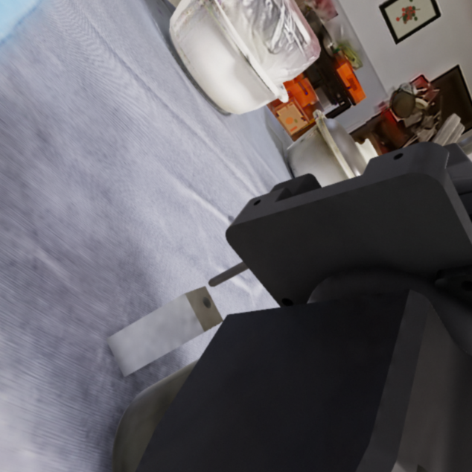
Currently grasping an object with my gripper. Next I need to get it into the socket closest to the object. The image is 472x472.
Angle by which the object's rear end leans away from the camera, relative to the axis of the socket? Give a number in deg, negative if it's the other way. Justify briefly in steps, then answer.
If it were straight, the object would be seen about 62° from end-on
It's seen about 61° from end-on
Its rear end leans 62 - 61 = 1° closer to the camera, so its leading end points farther from the camera
Final answer: -1
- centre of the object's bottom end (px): (210, 284)
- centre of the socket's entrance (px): (206, 302)
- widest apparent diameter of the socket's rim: 13 px
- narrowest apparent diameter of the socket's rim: 6 px
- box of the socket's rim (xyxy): [202, 296, 211, 308]
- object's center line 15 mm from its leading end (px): (234, 271)
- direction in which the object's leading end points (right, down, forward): [-0.87, 0.47, 0.18]
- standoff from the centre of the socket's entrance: 7.3 mm
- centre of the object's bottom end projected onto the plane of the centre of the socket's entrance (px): (198, 290)
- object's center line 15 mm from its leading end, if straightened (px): (234, 270)
